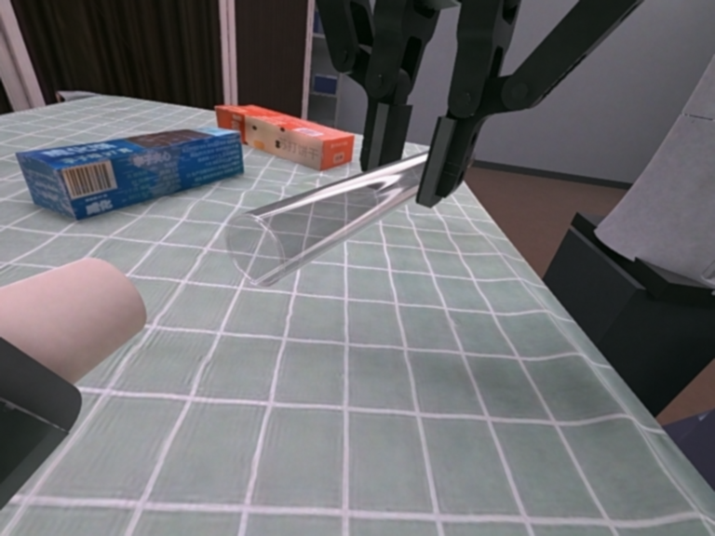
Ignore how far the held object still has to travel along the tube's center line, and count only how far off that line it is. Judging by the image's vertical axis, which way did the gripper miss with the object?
Up

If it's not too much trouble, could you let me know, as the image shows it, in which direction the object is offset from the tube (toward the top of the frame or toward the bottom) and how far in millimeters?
Toward the top of the frame, 3.4 mm

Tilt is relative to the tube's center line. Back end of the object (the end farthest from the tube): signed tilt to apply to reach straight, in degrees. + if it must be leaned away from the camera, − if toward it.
9°

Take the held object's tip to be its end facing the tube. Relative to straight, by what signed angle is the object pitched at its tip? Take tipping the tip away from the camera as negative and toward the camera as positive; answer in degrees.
-9°

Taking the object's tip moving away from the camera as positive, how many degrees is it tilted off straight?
9°

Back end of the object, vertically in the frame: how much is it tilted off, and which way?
7°, down
